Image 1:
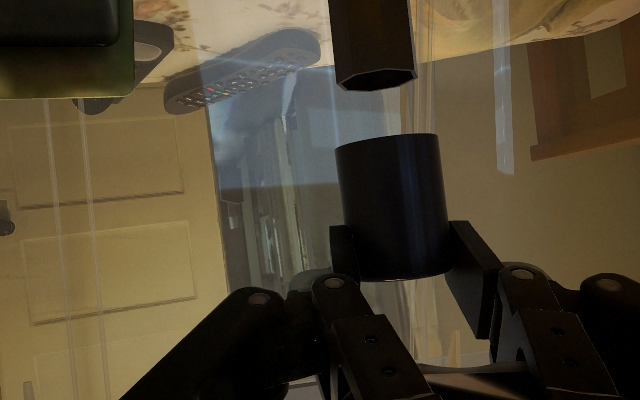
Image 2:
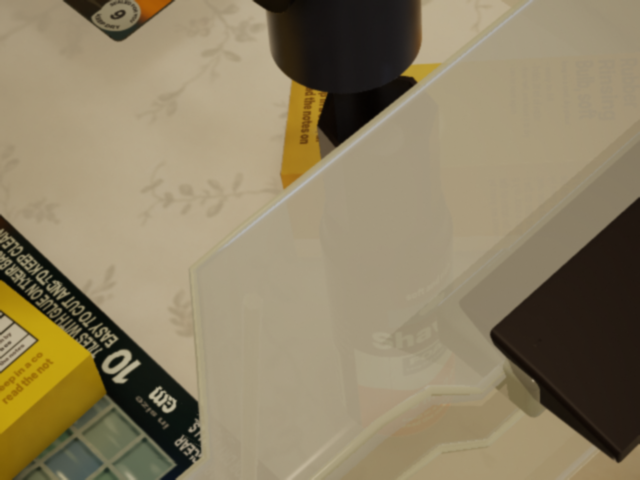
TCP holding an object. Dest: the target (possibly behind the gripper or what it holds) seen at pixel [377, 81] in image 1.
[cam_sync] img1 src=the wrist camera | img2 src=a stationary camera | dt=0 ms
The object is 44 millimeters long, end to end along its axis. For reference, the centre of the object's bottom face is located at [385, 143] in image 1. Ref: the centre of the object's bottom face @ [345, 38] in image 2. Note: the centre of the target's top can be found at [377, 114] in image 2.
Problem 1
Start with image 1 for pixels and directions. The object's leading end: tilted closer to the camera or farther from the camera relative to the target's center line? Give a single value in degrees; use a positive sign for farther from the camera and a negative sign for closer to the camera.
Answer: -0.6
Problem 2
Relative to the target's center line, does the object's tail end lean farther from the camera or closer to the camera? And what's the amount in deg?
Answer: Farther, 0.6°
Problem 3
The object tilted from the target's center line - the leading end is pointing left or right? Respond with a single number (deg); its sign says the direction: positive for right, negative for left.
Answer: -0.9
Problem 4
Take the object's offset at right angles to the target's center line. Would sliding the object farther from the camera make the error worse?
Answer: No
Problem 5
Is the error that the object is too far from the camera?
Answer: No
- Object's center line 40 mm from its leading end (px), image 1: [400, 262]
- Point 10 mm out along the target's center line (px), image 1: [380, 109]
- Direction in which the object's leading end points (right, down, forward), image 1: [-0.12, -0.99, 0.03]
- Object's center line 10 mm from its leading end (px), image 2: [343, 5]
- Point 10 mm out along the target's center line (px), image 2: [375, 85]
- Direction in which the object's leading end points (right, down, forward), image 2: [0.06, 0.62, 0.79]
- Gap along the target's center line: 23 mm
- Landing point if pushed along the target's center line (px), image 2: [351, 106]
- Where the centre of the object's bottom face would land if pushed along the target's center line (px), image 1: [378, 75]
